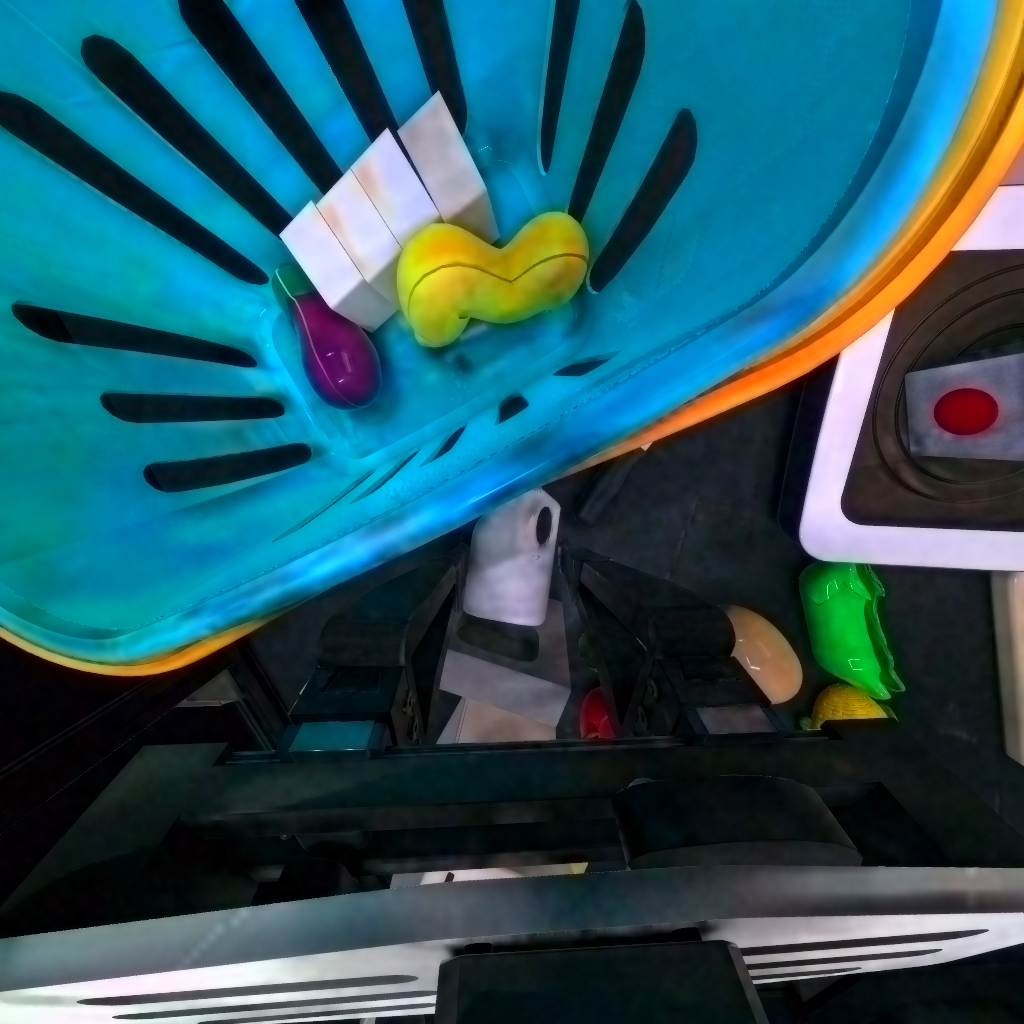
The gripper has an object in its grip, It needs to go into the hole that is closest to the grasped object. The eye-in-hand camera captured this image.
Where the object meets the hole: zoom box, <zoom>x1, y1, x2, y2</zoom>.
<zoom>370, 470, 660, 760</zoom>
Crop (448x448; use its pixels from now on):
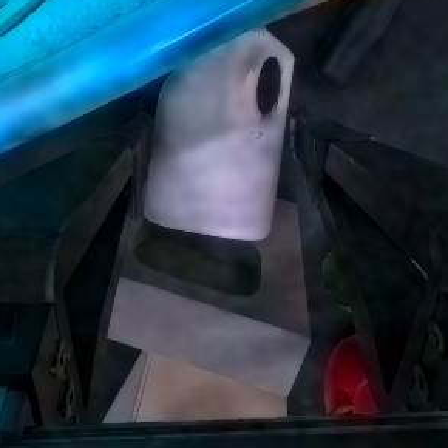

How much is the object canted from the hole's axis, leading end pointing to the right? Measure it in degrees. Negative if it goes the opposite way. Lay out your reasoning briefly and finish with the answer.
Leading end at [207, 219]
50 mm back along its center line: [228, 69]
If it were straight, that would be at [252, 80]
The difference has a component of 26.9 px to the left
At about 3.17 px/mm, that's 26.9 / 3.17 = 8.5 mm
Its tail end leans asin(8.5 / 50) = 10° that way, so its leading end points to the right
Final answer: 10

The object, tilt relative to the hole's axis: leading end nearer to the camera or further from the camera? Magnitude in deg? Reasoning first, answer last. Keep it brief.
If it were straight, the object would be seen about 58° from end-on
It's seen about 69° from end-on
Its tail end leans 69 - 58 = 11° further from the camera, so its leading end points nearer to the camera
Final answer: 11° nearer
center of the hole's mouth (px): [199, 251]
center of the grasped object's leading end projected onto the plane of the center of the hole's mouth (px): [197, 250]
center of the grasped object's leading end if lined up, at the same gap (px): [209, 219]
